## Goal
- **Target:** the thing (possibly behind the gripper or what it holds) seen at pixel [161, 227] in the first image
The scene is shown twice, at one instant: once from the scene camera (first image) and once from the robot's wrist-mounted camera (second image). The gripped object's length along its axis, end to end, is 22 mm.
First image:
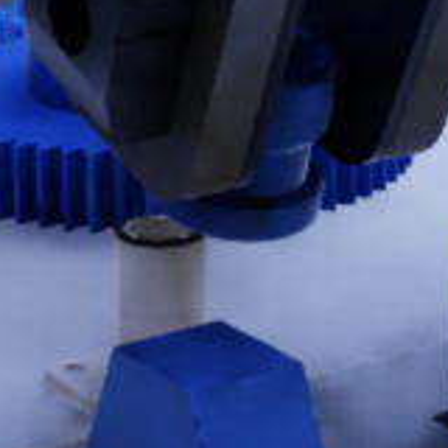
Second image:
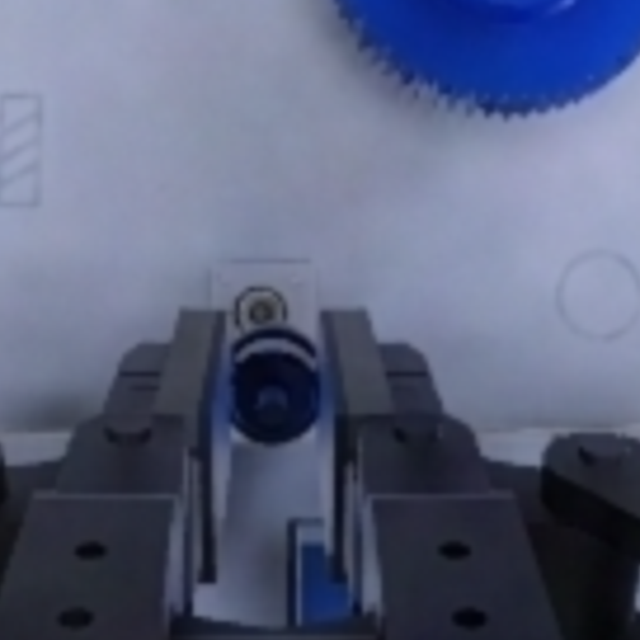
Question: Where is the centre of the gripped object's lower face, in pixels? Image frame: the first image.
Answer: (233, 204)

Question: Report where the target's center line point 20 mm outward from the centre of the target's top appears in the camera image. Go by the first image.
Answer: (157, 17)

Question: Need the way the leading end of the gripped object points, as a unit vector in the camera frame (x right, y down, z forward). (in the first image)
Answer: [-0.01, 0.85, 0.53]

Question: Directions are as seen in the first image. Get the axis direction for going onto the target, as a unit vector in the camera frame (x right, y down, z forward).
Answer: [0.09, 0.93, 0.34]

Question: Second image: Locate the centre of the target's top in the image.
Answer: (260, 313)

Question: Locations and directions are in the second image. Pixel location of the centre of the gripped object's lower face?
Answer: (273, 369)

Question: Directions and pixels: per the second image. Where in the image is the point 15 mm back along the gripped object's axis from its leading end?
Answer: (272, 398)

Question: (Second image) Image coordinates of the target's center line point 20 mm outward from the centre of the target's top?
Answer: (255, 309)

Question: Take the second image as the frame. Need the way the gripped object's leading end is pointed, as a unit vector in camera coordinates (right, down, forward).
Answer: [0.00, -0.08, 1.00]

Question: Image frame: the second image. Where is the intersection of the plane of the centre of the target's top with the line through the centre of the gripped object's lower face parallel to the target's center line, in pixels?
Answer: (274, 369)

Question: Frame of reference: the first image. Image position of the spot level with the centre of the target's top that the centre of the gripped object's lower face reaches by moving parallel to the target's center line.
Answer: (234, 247)

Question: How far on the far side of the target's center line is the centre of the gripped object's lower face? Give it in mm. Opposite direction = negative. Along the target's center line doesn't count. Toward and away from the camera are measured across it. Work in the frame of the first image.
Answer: -5.9

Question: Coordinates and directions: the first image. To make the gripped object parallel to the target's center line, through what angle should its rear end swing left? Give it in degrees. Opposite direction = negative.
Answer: 7.7

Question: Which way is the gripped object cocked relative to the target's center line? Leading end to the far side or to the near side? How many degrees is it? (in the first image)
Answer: Far side, 10.8°

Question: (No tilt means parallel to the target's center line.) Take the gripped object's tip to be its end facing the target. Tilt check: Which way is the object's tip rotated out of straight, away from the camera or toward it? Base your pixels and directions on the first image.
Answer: The tip is rotated 10.8° away from the camera.

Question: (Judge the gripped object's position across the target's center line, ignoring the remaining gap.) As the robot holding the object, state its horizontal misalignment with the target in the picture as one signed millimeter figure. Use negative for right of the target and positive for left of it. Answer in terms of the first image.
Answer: -6.5 mm

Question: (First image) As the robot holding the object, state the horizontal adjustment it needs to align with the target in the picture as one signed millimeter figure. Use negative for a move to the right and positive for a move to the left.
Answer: +6.5 mm

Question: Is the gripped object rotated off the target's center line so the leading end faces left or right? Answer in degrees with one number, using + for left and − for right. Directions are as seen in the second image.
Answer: 0.5
